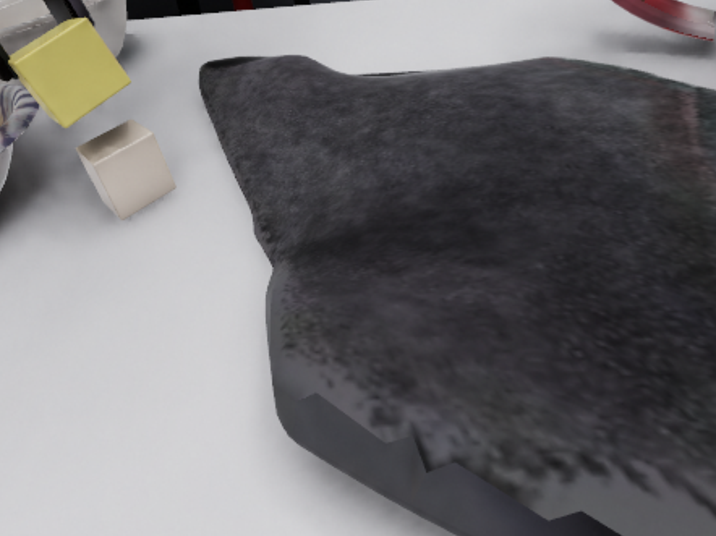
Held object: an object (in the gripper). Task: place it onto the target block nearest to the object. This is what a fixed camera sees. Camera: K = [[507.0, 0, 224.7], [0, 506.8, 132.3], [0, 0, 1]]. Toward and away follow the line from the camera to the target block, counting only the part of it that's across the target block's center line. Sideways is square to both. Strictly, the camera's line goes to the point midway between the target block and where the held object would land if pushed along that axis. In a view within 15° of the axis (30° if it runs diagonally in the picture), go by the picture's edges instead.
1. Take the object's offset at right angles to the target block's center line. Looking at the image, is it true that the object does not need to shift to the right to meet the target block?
No
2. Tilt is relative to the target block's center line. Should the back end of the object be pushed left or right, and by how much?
Right, 11°
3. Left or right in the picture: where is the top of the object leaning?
Left
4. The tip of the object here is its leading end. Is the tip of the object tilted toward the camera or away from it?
toward
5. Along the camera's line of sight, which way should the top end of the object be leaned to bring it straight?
Toward the camera
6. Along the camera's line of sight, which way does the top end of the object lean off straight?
Away from the camera
